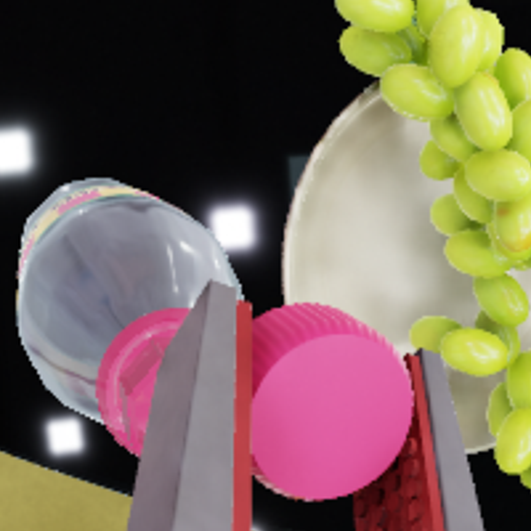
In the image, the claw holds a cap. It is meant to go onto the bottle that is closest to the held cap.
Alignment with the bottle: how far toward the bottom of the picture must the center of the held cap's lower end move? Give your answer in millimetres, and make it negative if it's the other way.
6.3
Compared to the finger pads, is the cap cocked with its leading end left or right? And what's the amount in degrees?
0°
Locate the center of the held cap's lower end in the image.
(300, 388)
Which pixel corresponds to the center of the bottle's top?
(194, 414)
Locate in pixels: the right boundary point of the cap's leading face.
(381, 380)
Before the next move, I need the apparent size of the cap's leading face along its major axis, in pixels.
176 px
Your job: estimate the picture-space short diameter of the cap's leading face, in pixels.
158 px
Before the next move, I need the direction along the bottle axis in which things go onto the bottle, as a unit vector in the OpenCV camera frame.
[-0.27, -0.17, 0.95]
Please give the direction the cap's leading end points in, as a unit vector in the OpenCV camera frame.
[-0.27, -0.18, 0.95]
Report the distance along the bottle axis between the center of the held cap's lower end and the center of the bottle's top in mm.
9.0 mm
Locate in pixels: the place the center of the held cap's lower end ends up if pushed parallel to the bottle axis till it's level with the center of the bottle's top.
(284, 374)
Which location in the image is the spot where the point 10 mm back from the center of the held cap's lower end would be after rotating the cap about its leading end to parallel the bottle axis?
(320, 406)
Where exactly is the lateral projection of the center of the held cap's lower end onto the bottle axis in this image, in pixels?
(204, 432)
